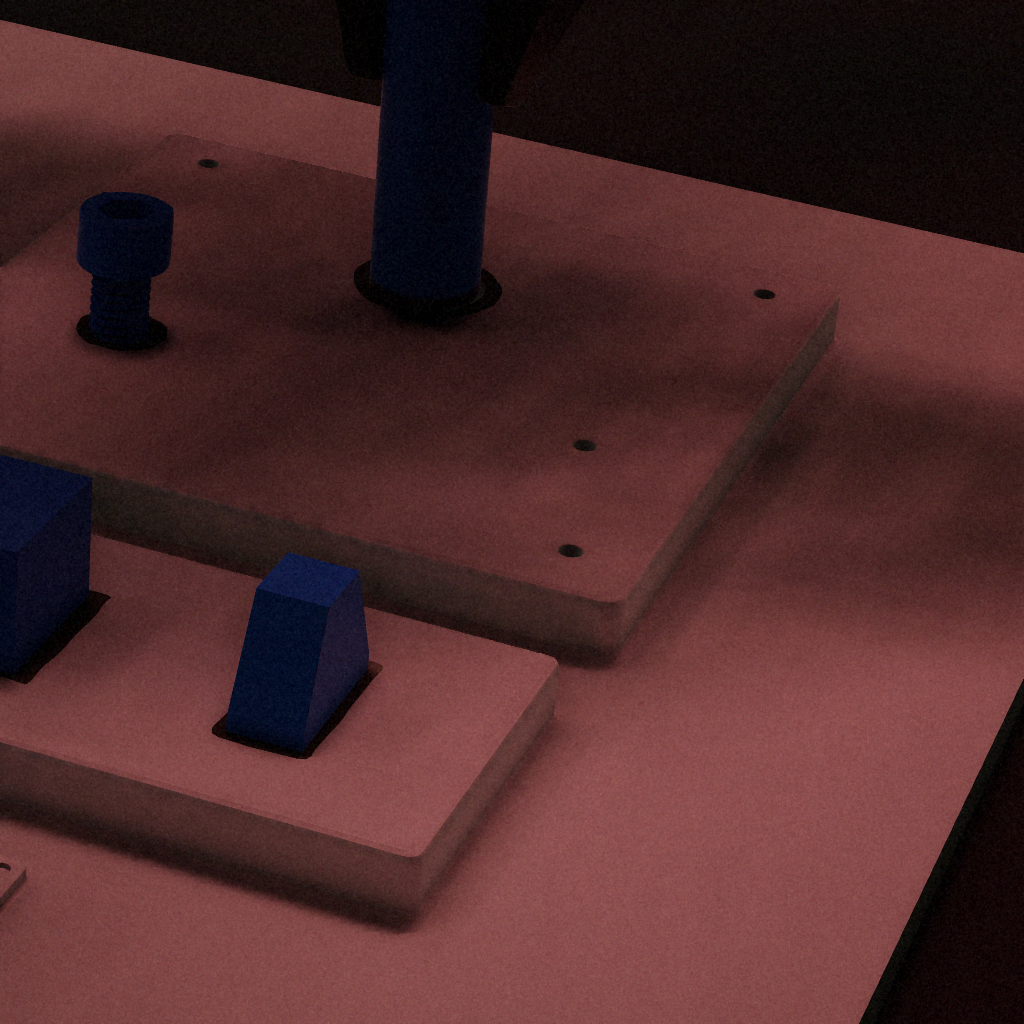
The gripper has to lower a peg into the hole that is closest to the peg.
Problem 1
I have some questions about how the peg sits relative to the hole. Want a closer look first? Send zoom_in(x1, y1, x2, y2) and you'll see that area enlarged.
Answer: zoom_in(200, 0, 690, 490)
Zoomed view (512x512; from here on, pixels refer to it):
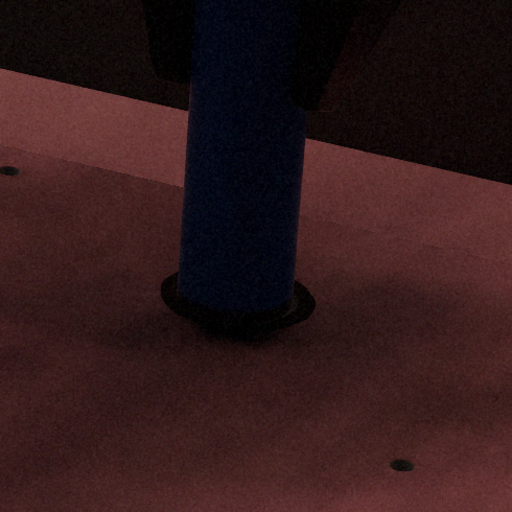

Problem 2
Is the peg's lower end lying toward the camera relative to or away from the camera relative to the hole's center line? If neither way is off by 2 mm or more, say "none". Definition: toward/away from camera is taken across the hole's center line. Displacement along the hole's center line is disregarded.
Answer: toward

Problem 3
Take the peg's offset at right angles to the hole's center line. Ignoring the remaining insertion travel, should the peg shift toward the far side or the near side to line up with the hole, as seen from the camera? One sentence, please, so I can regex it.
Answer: It should shift toward the far side.

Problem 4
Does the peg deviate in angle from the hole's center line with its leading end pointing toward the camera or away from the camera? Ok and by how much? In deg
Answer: 1.0° away

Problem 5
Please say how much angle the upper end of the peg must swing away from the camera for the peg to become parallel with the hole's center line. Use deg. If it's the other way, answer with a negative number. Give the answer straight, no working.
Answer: 1.0

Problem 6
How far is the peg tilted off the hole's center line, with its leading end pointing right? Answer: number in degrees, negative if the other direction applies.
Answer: 1.2
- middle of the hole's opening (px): [237, 296]
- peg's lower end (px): [234, 301]
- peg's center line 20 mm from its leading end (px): [244, 168]
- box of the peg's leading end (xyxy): [176, 276, 291, 327]
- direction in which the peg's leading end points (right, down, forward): [-0.08, 0.87, 0.49]
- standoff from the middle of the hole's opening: 0.25 cm
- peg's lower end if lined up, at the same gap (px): [239, 280]
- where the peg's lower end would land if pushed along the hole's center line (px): [232, 317]
